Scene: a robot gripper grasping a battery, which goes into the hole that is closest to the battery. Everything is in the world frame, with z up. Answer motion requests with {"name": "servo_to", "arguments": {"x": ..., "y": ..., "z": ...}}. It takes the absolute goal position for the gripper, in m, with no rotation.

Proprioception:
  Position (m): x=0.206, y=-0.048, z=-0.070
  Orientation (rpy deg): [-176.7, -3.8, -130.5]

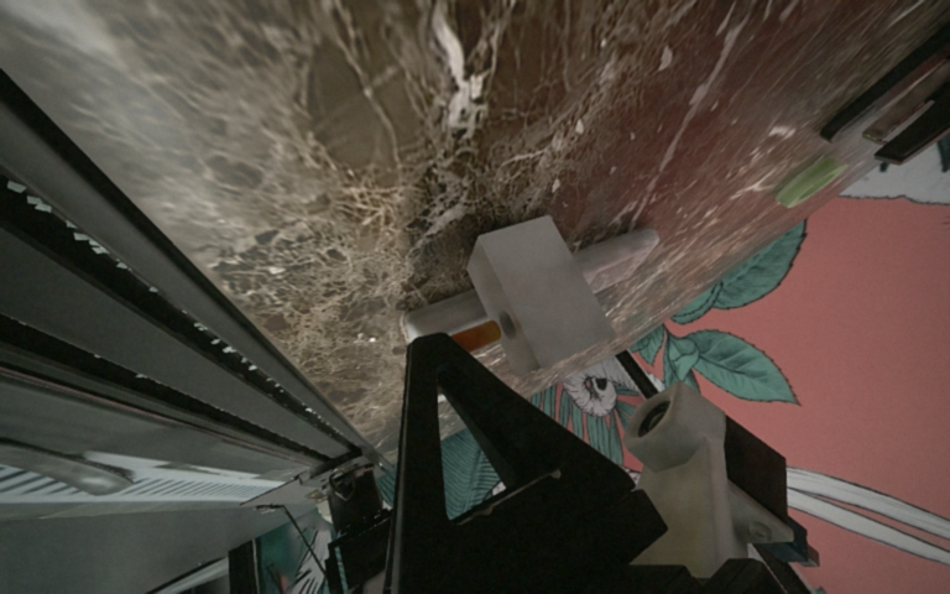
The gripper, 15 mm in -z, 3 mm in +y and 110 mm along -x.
{"name": "servo_to", "arguments": {"x": 0.096, "y": -0.045, "z": -0.085}}
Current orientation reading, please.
[-176.7, -3.8, -130.5]
